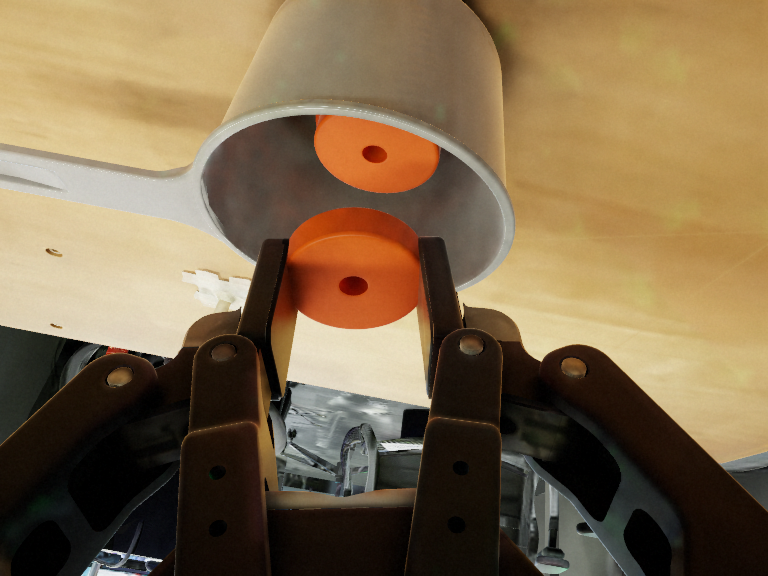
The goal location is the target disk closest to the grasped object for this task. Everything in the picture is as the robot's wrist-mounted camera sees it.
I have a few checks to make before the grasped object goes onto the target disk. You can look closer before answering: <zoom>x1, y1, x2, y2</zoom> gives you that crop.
<zoom>200, 50, 520, 370</zoom>
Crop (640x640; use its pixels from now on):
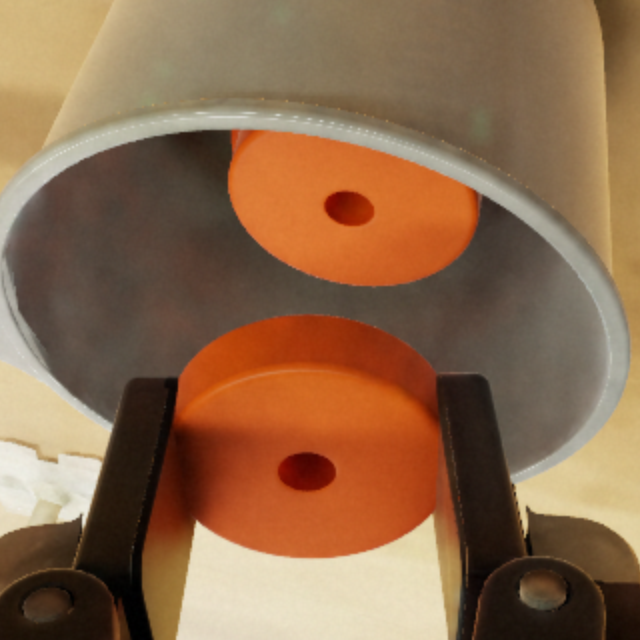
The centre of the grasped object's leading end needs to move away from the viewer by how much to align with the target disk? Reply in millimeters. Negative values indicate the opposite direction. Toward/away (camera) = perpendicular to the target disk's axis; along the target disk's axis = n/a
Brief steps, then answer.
Leading end at (311, 417), target disk at (352, 208)
Gap along the axis ≈ 34.5 mm
Pushed straight on, it lands at (349, 220)
Its miss has a component of 11.5 px away from the viewer
Scale that way ≈ 4.58 px/mm
Offset = 11.5 / 4.58 = 2.5 mm
Answer: -2.5
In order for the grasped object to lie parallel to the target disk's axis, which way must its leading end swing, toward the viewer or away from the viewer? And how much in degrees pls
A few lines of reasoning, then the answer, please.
If it were straight, the grasped object would be seen about 59° from end-on
It's seen about 45° from end-on
Its rear end leans 59 - 45 = 14° toward the viewer, so its leading end points away from the viewer
Answer: 14 degrees toward
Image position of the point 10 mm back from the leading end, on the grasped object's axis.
(309, 474)
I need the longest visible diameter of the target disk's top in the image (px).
256
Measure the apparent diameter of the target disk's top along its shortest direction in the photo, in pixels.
173
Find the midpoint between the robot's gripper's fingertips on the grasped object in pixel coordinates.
(311, 429)
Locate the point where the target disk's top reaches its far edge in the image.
(337, 285)
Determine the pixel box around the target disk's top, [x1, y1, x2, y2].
[227, 111, 478, 288]
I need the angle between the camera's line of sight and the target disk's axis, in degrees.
49
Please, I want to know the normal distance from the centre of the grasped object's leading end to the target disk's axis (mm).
2.5
